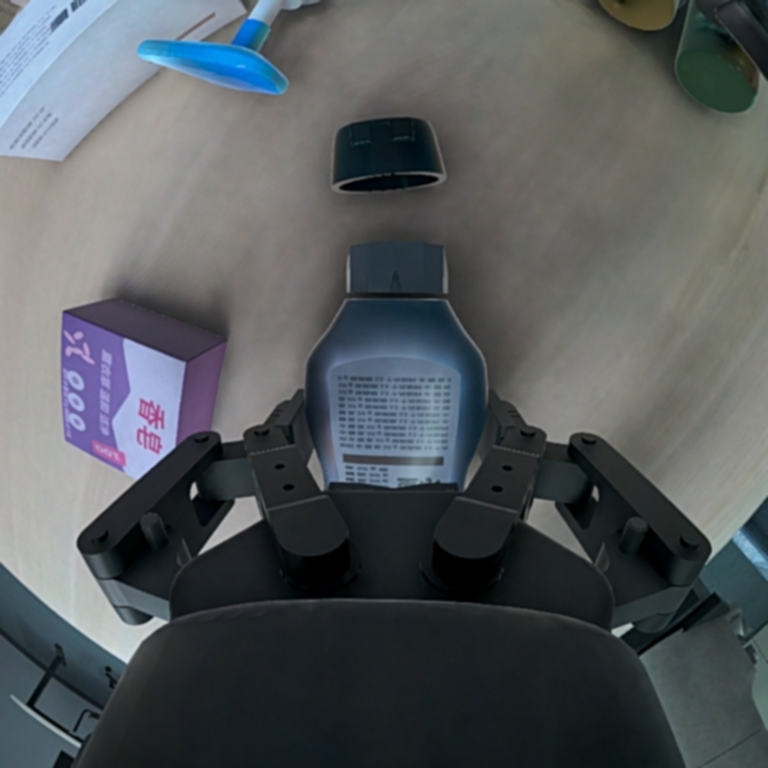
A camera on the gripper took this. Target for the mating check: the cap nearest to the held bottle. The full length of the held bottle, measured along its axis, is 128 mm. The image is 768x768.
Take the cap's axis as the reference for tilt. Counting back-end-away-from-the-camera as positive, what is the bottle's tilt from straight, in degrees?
-8 degrees
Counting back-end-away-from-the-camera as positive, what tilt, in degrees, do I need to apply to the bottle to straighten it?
8 degrees
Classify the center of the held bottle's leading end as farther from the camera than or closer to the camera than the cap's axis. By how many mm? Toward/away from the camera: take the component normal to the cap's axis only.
Can't tell exactly from this view: somewhere between 2 mm closer and 8 mm farther. A closer look or another angle would help.
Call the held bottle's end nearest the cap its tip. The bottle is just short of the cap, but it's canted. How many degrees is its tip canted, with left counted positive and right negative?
-6°
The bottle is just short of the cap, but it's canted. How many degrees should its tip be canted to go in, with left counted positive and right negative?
+6°
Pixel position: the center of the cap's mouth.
(388, 183)
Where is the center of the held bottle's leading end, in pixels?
(397, 247)
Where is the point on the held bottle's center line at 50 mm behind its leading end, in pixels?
(395, 387)
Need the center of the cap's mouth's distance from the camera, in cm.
13.7 cm
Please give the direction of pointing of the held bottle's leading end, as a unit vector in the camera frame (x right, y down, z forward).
[0.00, -0.97, -0.23]
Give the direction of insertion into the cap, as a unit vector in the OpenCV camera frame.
[-0.10, -0.93, -0.35]
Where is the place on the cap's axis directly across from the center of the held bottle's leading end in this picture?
(395, 247)
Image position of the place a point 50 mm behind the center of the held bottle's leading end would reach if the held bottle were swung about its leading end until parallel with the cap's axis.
(408, 381)
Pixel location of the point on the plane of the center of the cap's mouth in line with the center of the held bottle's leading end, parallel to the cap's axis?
(390, 183)
